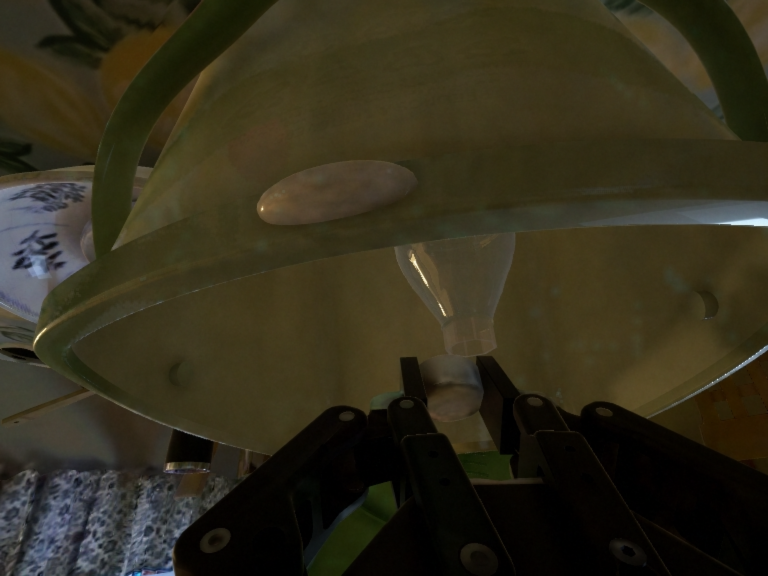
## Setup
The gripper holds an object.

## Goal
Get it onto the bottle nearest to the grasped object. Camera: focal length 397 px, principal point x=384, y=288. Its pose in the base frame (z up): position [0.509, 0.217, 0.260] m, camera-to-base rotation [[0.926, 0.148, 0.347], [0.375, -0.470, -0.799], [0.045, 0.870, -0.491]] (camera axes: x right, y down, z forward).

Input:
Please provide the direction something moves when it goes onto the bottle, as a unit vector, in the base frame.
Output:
[0.00, 0.00, -1.00]

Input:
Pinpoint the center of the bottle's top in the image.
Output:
x=471, y=348

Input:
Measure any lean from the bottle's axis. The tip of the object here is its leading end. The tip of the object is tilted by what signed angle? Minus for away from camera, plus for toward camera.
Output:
-21°

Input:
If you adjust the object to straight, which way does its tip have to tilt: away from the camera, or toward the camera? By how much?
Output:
Toward the camera, 21 degrees

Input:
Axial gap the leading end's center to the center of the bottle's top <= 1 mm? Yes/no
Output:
no

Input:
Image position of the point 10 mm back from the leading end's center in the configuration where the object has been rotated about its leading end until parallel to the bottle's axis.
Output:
x=448, y=398

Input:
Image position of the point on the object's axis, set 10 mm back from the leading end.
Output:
x=448, y=394

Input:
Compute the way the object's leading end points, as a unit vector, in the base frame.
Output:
[0.16, -0.32, -0.93]

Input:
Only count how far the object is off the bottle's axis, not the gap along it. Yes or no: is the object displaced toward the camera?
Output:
Yes

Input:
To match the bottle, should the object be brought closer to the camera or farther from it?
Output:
Farther

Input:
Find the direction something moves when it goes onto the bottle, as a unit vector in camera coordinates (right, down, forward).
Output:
[-0.05, -0.87, 0.49]

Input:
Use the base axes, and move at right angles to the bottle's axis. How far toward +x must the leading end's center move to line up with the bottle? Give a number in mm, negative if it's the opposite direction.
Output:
13.1

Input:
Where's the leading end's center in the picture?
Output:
x=445, y=374

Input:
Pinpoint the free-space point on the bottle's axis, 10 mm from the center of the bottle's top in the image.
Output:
x=474, y=370

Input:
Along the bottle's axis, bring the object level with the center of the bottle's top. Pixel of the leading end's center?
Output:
x=442, y=347

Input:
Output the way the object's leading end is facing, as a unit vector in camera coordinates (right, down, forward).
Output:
[-0.02, -0.64, 0.77]
